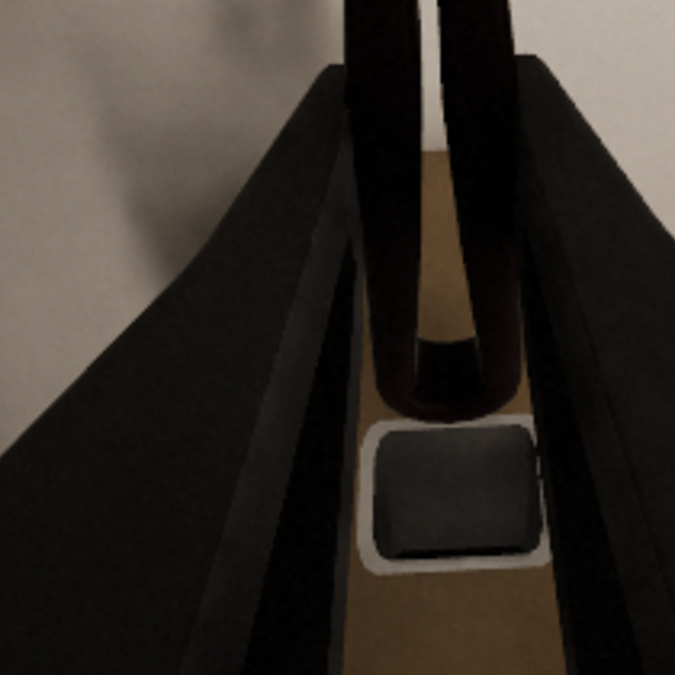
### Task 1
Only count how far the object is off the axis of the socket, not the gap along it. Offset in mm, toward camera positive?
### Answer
1.9 mm
